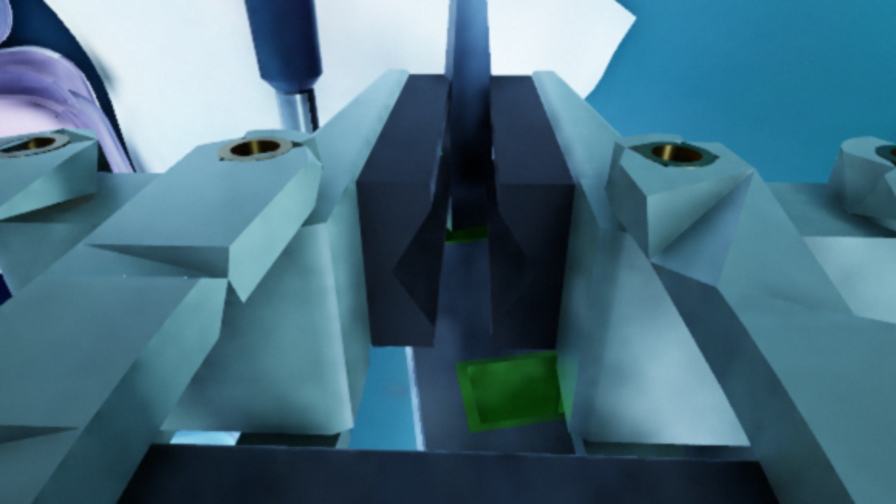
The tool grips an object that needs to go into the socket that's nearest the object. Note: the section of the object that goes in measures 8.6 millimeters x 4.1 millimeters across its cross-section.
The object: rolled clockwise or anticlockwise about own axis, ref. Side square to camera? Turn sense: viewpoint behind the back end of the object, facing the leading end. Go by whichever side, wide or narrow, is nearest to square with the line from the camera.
anticlockwise
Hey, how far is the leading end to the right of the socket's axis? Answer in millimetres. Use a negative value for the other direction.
-1
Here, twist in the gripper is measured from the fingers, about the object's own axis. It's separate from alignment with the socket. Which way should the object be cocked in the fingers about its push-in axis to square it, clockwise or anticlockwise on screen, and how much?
clockwise, 26°
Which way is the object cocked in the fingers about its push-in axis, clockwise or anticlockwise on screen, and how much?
anticlockwise, 26°
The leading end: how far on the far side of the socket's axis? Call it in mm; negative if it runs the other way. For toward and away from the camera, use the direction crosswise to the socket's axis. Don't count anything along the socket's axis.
0
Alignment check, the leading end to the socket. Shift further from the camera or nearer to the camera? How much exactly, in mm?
0 mm
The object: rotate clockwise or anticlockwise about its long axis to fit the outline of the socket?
clockwise
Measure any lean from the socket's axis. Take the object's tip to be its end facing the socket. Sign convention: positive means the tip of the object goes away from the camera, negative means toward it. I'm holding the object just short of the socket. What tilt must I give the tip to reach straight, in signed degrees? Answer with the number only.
5
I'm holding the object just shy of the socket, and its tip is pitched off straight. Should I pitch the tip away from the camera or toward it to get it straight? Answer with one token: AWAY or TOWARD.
AWAY
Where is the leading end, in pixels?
(466, 224)
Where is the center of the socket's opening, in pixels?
(468, 225)
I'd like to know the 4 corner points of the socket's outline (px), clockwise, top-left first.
(430, 216), (498, 211), (509, 235), (436, 242)
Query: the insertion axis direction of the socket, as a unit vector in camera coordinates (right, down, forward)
[0.01, 0.85, 0.53]
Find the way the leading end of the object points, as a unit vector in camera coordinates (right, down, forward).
[0.00, 0.89, 0.46]
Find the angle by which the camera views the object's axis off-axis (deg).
64
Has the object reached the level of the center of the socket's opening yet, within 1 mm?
yes
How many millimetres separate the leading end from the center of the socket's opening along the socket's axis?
1 mm
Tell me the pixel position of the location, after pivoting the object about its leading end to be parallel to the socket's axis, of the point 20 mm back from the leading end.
(466, 130)
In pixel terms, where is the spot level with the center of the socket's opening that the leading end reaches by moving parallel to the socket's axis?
(466, 226)
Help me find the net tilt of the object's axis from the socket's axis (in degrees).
5
